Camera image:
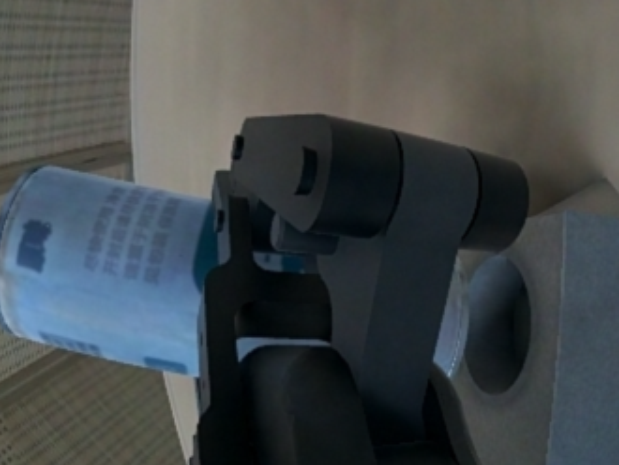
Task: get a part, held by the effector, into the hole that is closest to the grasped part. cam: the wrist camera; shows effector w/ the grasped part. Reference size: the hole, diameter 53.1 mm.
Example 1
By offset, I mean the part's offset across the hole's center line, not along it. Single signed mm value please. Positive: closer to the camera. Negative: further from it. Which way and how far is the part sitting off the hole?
13.8
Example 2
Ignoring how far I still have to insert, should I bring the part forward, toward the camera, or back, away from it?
I should bring it back.
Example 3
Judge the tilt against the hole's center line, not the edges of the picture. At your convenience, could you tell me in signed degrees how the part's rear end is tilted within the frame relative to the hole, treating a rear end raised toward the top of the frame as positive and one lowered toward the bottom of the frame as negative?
+5°
